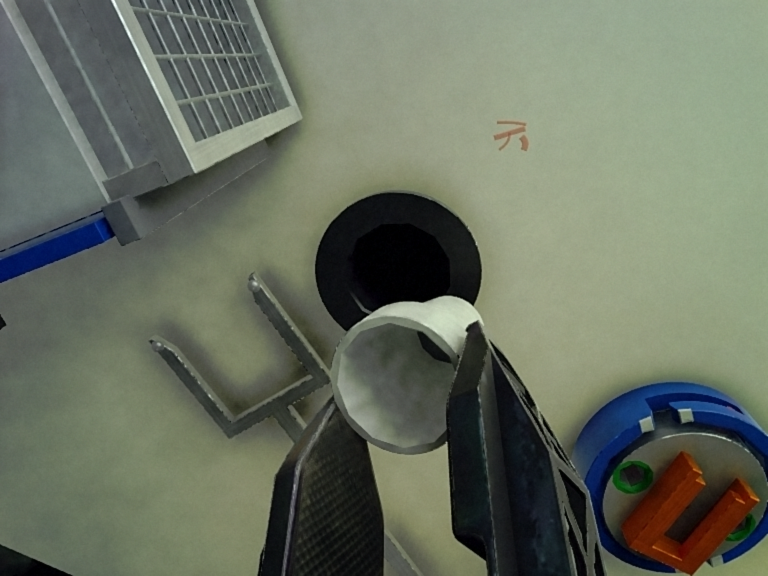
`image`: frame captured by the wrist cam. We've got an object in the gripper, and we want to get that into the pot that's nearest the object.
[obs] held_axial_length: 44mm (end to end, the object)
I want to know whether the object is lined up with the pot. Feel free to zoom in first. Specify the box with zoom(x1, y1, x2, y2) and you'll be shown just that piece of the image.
zoom(290, 110, 630, 450)
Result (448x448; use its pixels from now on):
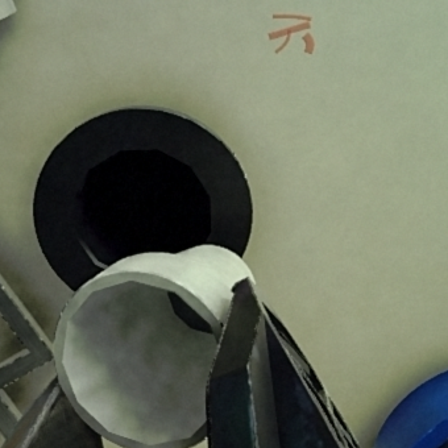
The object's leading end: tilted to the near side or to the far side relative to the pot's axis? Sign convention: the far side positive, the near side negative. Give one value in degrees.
6.0
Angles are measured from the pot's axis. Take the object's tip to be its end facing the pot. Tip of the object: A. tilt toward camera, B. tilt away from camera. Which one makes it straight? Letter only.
A
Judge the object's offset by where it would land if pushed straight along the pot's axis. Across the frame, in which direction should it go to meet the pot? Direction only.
left
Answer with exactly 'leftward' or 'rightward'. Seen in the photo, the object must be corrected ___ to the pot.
leftward
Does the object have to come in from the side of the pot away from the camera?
Yes
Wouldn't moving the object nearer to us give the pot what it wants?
Yes
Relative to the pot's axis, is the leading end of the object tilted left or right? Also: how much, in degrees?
17.2 degrees right
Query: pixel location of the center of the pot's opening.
(141, 216)
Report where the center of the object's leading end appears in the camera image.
(211, 290)
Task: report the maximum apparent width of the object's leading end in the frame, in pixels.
95
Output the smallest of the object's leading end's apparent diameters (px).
86
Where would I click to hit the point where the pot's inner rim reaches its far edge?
(139, 278)
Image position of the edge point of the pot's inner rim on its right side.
(209, 219)
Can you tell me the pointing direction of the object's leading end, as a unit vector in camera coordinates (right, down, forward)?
[0.36, -0.22, 0.90]
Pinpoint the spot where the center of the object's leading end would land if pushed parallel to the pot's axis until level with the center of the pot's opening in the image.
(209, 266)
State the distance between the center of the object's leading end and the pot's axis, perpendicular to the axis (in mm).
19.7
